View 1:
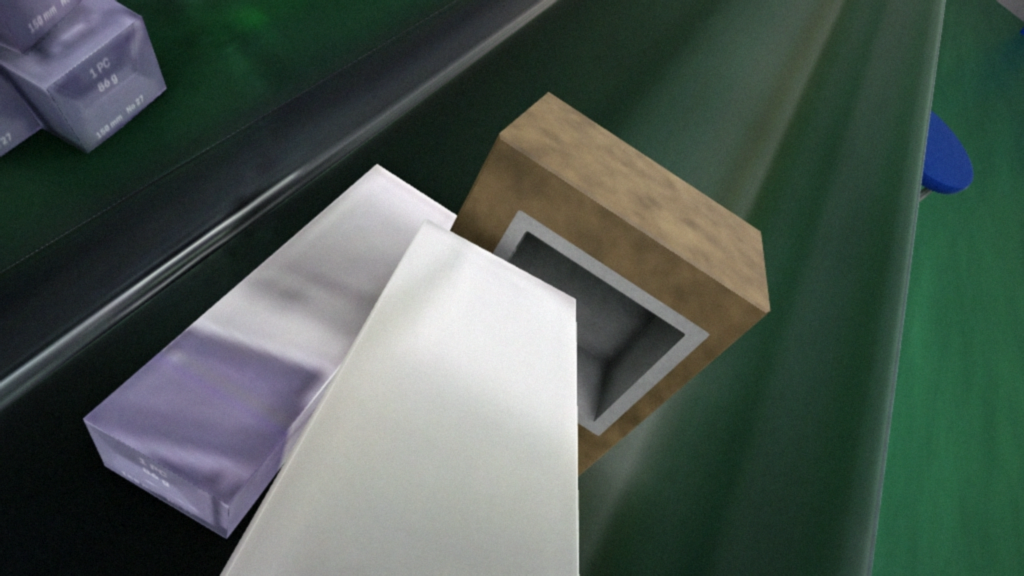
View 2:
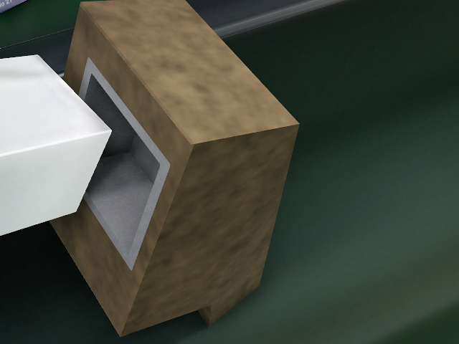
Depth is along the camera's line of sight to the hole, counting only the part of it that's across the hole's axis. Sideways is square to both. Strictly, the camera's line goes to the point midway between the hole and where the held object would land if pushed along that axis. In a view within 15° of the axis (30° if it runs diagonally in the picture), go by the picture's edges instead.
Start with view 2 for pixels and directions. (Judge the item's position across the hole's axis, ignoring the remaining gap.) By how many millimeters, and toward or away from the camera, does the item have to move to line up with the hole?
24.3 mm toward the camera.
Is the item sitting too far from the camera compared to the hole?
Yes
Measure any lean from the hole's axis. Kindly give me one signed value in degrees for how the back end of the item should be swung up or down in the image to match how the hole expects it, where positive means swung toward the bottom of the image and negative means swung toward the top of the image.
-2.6°
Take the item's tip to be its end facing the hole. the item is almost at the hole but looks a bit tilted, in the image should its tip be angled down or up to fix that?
its tip should be angled down.
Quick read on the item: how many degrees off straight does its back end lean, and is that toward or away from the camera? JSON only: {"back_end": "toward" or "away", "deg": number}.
{"back_end": "toward", "deg": 13.0}
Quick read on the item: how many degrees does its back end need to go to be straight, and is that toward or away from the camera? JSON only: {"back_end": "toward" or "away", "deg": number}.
{"back_end": "away", "deg": 13.0}
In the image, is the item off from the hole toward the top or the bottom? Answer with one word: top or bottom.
top
